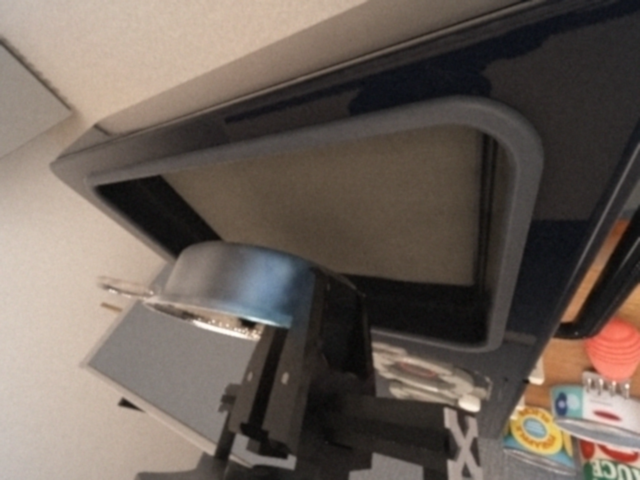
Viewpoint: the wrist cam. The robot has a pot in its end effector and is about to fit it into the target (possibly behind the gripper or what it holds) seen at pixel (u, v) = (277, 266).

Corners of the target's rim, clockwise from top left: (83, 186), (524, 111), (487, 353), (225, 299)
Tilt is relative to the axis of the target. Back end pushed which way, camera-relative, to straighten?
Toward the camera.
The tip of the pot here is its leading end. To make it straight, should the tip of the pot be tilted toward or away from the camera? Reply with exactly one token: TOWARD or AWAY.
AWAY
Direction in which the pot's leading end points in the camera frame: [0.19, -0.88, 0.44]
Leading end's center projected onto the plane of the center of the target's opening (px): (282, 262)
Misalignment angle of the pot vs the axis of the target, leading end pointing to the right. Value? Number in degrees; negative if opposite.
-11
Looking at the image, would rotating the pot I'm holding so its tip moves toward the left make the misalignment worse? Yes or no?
Yes
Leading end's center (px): (273, 278)
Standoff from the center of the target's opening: 10 mm
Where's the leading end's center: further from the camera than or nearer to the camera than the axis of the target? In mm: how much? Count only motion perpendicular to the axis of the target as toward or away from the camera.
Nearer, 8 mm
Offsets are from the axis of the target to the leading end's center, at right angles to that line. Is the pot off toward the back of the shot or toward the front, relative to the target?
Toward the front
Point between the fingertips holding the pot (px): (326, 283)
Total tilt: 12°
